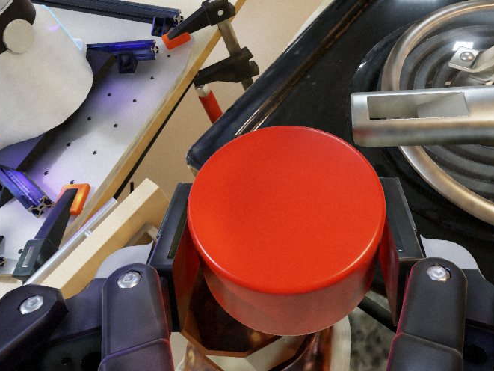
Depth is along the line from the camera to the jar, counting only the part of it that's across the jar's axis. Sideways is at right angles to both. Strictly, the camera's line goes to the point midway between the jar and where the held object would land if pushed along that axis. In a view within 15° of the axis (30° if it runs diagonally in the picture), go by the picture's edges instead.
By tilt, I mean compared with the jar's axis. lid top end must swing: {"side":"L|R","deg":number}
{"side":"L","deg":9}

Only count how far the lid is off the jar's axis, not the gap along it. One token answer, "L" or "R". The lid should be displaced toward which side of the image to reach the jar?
L

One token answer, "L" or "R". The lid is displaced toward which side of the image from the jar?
R

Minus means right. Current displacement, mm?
-19.1 mm
